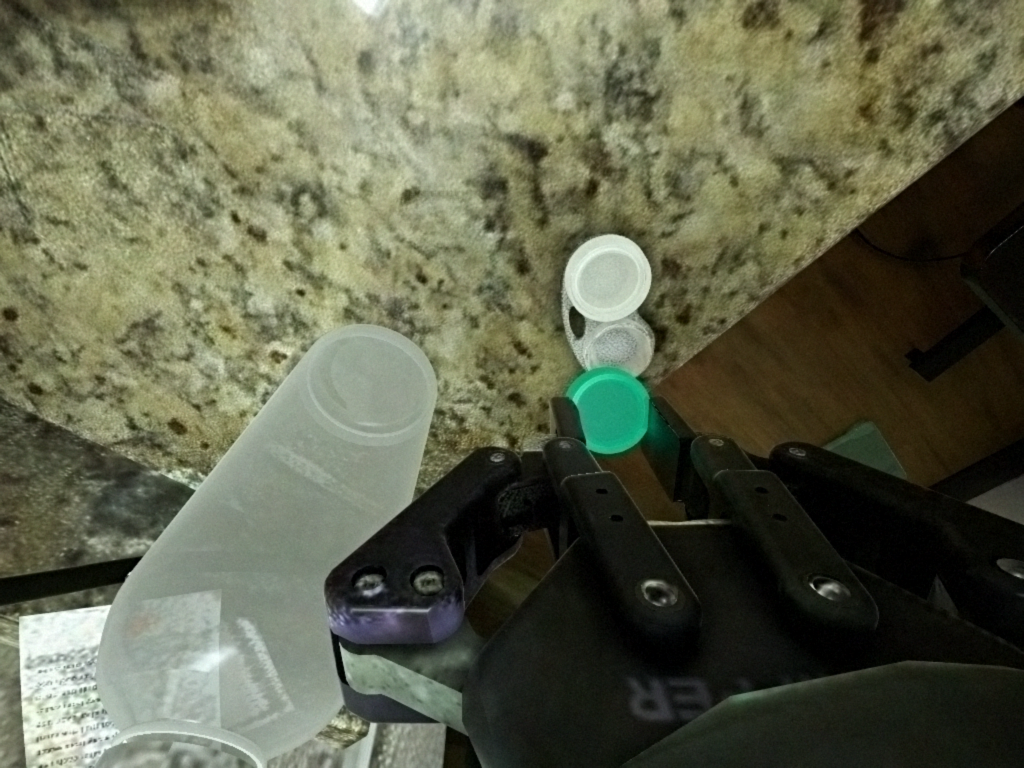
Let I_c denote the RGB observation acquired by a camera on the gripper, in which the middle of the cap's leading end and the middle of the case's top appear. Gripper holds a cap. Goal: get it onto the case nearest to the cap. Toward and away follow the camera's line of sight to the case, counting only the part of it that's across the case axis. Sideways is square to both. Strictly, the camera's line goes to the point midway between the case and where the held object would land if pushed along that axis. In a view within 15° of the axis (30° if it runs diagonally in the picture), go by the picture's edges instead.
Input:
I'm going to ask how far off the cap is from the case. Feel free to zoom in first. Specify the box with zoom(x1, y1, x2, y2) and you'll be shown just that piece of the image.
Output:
zoom(510, 270, 710, 470)
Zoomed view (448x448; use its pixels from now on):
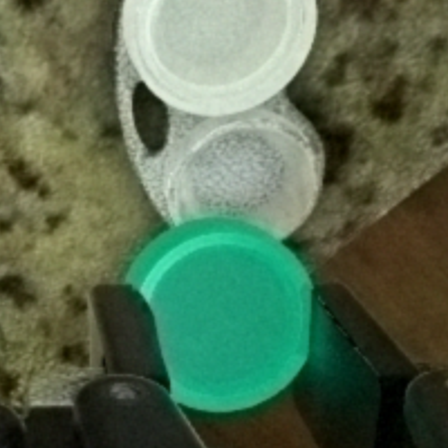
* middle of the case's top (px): x=244, y=190
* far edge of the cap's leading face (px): x=251, y=391
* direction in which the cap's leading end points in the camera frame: [-0.01, -0.14, 0.99]
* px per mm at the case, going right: 5.7
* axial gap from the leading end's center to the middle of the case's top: 24 mm
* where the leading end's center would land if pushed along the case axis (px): x=187, y=234
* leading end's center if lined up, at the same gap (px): x=278, y=263
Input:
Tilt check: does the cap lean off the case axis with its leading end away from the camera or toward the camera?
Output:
away
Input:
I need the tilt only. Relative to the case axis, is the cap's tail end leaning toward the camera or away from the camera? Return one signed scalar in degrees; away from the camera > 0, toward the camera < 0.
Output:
-22
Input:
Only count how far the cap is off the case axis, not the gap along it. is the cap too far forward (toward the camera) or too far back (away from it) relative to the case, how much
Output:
too far back, 4 mm
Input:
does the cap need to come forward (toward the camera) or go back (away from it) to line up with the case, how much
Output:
forward, 4 mm
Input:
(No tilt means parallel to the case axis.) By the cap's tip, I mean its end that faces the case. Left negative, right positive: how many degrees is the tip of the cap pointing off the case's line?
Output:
-9°
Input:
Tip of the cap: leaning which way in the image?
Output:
Left
